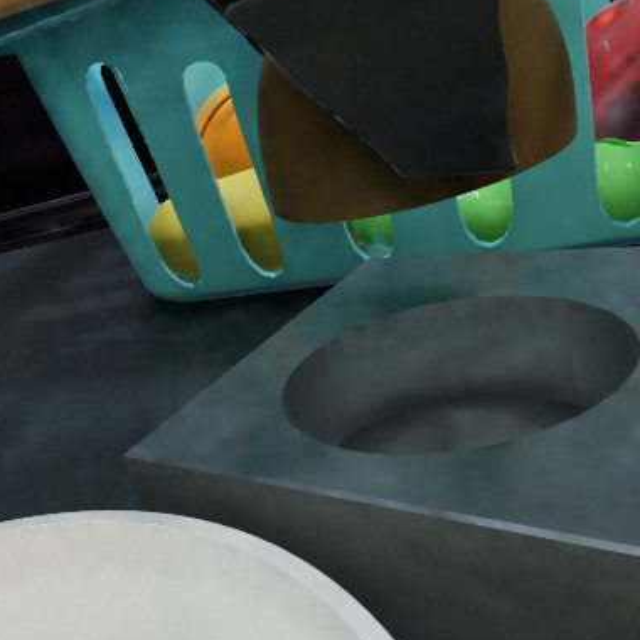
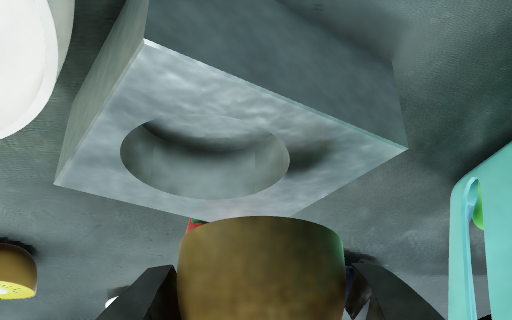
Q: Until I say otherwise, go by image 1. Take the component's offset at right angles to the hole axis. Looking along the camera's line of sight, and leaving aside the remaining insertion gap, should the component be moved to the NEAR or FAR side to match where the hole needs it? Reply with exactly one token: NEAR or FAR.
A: NEAR
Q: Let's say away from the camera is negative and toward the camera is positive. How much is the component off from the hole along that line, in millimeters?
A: -17 mm
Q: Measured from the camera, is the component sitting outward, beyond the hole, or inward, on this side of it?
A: Outward
